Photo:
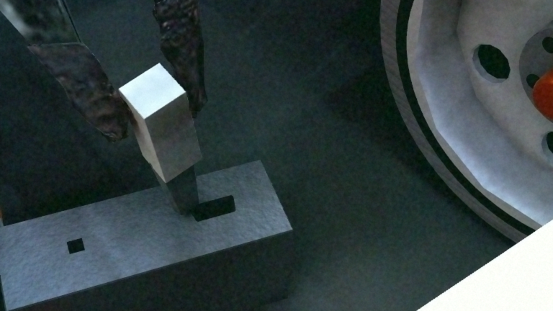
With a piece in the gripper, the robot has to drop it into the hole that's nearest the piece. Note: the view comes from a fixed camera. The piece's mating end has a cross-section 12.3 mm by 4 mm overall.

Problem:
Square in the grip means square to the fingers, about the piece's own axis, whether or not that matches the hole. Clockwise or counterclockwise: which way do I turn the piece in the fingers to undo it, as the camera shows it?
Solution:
clockwise

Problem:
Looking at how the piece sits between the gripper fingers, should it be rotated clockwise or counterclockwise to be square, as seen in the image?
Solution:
Clockwise

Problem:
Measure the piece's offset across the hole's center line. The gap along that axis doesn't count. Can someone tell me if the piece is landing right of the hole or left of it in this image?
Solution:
It's landing left of it.

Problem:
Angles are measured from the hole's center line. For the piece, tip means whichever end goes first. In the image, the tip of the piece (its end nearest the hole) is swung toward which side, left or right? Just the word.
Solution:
right

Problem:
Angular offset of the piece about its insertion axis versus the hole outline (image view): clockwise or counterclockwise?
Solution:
counterclockwise

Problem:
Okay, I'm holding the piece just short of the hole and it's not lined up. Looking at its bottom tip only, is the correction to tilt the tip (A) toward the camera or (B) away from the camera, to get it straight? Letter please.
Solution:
A
